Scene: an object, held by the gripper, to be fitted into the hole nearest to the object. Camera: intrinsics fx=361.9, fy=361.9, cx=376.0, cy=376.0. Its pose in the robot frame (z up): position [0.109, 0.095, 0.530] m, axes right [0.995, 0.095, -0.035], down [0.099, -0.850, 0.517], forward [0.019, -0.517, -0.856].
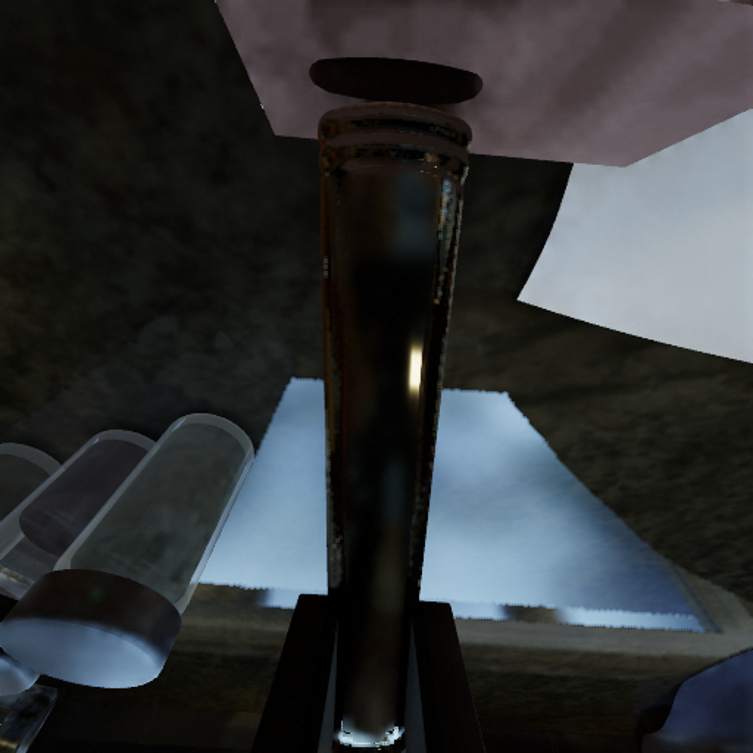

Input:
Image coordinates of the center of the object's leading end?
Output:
(396, 113)
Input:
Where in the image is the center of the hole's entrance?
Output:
(396, 83)
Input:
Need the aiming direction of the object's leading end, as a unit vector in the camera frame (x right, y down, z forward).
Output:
[0.04, -0.99, -0.14]
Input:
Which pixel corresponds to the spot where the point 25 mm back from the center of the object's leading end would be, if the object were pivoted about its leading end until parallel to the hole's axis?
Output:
(385, 298)
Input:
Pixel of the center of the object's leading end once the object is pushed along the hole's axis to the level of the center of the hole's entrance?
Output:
(397, 90)
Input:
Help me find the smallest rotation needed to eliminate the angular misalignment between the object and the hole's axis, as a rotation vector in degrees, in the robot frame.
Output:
[4, 0, -1]
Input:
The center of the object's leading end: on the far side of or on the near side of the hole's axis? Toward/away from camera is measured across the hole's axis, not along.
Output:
Far side
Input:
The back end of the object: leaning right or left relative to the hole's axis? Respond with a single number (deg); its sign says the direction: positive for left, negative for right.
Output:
-1
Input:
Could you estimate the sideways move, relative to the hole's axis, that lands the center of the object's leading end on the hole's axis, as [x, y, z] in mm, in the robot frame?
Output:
[-0.2, 0.5, 1.6]
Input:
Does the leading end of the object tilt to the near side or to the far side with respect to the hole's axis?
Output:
Far side
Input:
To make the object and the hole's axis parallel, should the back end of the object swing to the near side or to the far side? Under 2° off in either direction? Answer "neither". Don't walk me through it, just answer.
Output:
Far side
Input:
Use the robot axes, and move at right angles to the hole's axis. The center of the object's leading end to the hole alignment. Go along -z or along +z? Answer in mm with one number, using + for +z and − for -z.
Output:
2
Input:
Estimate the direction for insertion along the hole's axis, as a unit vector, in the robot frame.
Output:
[-0.05, 0.94, -0.33]
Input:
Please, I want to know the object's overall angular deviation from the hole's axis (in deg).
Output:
4
